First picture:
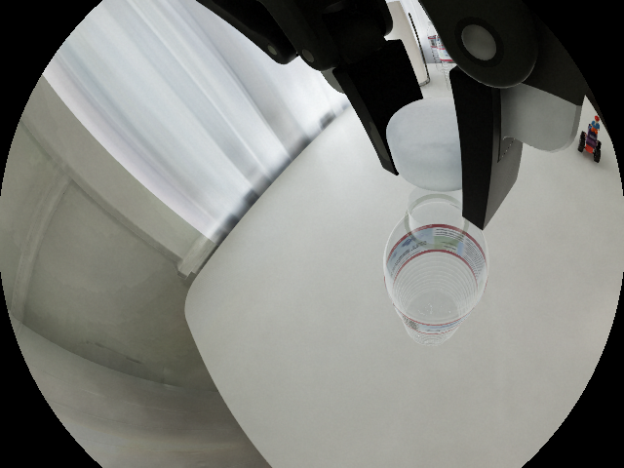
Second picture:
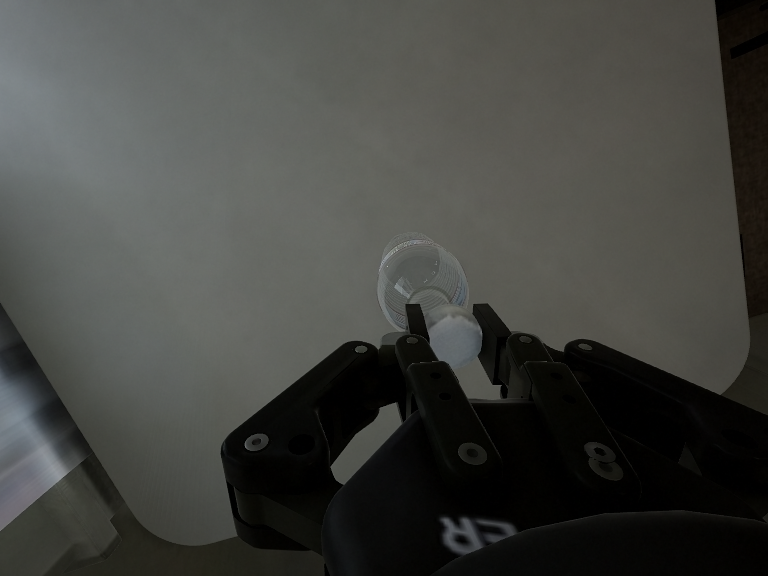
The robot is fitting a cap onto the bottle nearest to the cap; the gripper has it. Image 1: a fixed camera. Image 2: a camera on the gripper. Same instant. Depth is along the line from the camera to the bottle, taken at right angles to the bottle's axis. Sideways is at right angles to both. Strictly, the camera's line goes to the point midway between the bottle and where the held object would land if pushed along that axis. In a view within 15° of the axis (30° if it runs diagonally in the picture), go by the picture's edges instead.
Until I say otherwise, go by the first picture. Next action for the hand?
Swing the cap's rear end 4 degrees farther from the camera, pivoting on its leading end. Shift the cap 3 mm left and 3 mm farther from the camera. Then guide it straight on.
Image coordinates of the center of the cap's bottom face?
(441, 154)
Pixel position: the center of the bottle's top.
(435, 202)
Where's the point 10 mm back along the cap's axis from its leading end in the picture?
(437, 124)
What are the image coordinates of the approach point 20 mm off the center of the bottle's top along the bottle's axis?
(431, 158)
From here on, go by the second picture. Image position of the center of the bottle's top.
(431, 315)
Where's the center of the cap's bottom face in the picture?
(447, 331)
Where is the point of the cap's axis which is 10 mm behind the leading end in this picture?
(452, 341)
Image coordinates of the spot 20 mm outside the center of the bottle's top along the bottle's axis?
(436, 328)
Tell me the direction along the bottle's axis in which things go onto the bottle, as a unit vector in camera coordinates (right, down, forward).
[0.01, -0.24, 0.97]
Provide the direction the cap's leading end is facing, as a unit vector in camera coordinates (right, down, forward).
[-0.01, -0.30, 0.95]
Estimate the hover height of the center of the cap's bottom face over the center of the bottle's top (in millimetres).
24 mm
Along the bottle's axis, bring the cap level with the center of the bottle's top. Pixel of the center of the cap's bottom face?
(440, 315)
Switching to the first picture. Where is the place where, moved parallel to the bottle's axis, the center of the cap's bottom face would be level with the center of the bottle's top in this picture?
(445, 209)
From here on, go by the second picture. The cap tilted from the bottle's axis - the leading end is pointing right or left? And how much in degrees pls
0 degrees
